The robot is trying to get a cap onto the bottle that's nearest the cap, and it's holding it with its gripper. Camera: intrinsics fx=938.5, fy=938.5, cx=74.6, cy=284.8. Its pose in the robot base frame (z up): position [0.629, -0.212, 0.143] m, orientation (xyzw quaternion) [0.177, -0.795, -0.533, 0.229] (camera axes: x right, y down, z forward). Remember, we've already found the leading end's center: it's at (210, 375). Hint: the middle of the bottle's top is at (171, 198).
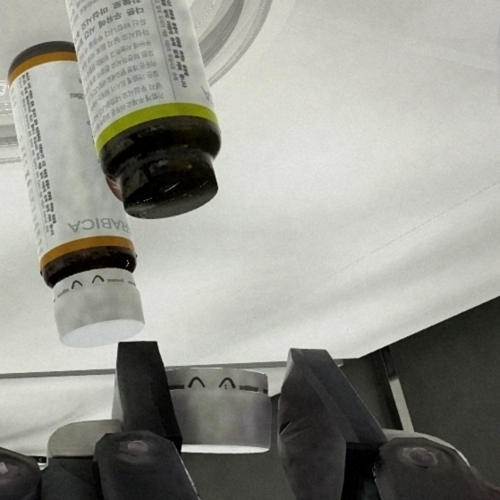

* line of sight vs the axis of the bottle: 67 degrees

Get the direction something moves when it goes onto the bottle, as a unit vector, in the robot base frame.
[0.00, 0.00, -1.00]
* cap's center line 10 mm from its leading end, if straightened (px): (222, 428)

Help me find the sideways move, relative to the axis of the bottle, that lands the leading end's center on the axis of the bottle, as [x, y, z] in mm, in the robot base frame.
[3.9, -4.6, 0.0]
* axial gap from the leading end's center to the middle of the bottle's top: 33.6 mm
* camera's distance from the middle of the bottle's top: 18.0 cm
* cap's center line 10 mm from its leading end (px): (210, 430)

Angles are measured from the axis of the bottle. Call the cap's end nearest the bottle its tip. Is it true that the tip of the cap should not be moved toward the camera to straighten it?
Yes

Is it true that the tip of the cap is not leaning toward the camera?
No

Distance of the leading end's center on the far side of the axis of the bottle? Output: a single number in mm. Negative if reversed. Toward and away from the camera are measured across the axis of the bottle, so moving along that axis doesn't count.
6.0

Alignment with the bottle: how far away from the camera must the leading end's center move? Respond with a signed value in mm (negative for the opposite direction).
-6.0
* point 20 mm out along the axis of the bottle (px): (193, 296)
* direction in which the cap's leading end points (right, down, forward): [0.03, -0.97, 0.22]
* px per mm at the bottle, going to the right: 5.3

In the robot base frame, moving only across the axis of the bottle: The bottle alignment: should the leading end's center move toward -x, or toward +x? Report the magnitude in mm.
+x, 3.9 mm

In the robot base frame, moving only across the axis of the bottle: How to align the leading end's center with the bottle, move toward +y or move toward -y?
-y
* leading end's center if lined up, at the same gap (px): (210, 368)
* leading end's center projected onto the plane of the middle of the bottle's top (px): (172, 210)
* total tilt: 13 degrees
